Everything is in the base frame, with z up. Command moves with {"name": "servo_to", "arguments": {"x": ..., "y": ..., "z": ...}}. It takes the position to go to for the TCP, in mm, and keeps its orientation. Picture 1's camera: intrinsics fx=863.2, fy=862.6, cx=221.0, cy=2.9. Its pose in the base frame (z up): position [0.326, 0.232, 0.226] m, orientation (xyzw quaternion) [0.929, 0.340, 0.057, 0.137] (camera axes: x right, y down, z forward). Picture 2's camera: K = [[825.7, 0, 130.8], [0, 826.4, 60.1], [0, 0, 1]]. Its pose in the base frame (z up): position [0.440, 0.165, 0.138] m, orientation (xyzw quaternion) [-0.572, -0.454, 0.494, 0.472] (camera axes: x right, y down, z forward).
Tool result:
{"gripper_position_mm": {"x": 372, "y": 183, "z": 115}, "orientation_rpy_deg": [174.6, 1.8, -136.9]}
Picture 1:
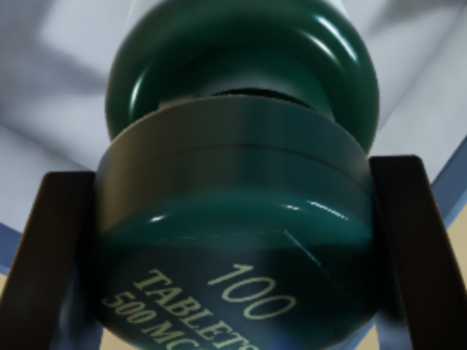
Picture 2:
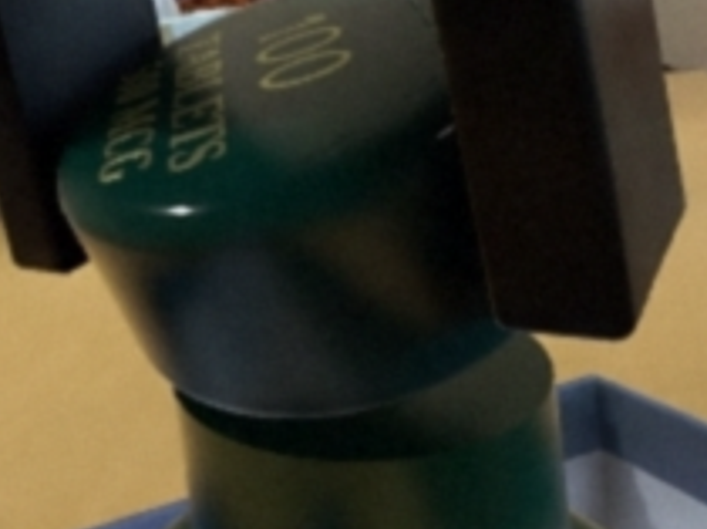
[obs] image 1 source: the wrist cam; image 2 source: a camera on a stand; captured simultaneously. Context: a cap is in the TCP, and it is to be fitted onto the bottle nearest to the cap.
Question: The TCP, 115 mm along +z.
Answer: {"name": "servo_to", "arguments": {"x": 372, "y": 183, "z": 230}}
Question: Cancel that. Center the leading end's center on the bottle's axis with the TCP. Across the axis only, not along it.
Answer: {"name": "servo_to", "arguments": {"x": 376, "y": 182, "z": 115}}
